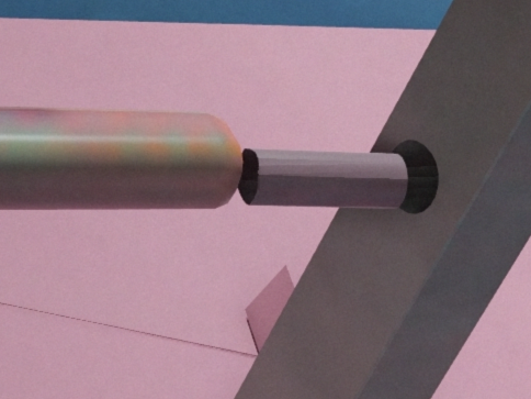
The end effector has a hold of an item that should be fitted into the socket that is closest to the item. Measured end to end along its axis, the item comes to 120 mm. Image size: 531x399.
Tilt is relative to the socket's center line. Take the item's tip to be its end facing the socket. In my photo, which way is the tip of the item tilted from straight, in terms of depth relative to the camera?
Toward the camera
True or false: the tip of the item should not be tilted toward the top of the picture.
False
